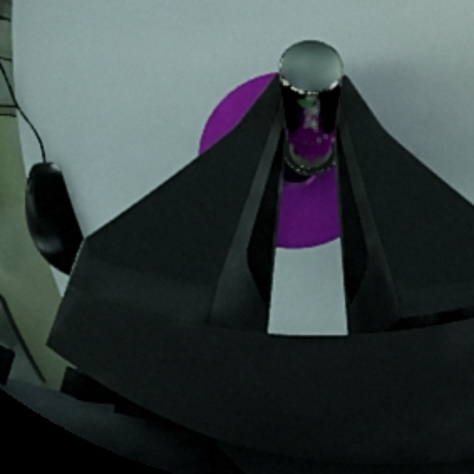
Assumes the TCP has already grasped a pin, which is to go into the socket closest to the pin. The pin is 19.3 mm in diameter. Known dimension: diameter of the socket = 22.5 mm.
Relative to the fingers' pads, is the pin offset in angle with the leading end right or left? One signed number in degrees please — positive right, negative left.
0
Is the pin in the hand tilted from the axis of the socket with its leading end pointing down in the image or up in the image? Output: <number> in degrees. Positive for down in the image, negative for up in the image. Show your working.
Leading end at (310, 151)
50 mm back along its center line: (310, 93)
If it were straight, that would be at (306, 152)
The difference has a component of 59.4 px up in the image
At about 3.98 px/mm, that's 59.4 / 3.98 = 14.9 mm
Its back end leans asin(14.9 / 50) = 17° that way, so its leading end points down in the image
Answer: 17
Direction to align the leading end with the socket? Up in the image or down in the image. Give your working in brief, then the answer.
Leading end at (310, 151), socket at (290, 160)
Gap along the axis ≈ 4.8 mm
Pushed straight in, it lands at (310, 151)
Its miss has a component of 9.3 px up in the image
Scale that way ≈ 2.56 px/mm
Offset = 9.3 / 2.56 = 3.6 mm
Answer: Down
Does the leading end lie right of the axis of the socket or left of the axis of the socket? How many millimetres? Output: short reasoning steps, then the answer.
Leading end at (310, 151), socket at (290, 160)
Gap along the axis ≈ 4.8 mm
Pushed straight in, it lands at (310, 151)
Its miss has a component of 20.3 px right
Scale that way ≈ 2.69 px/mm
Offset = 20.3 / 2.69 = 7.5 mm
Answer: 7.5 mm right
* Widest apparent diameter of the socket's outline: 61 px
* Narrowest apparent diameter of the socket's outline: 57 px
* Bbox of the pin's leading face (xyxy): [283, 127, 337, 176]
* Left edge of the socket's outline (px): (260, 159)
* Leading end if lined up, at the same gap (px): (289, 160)
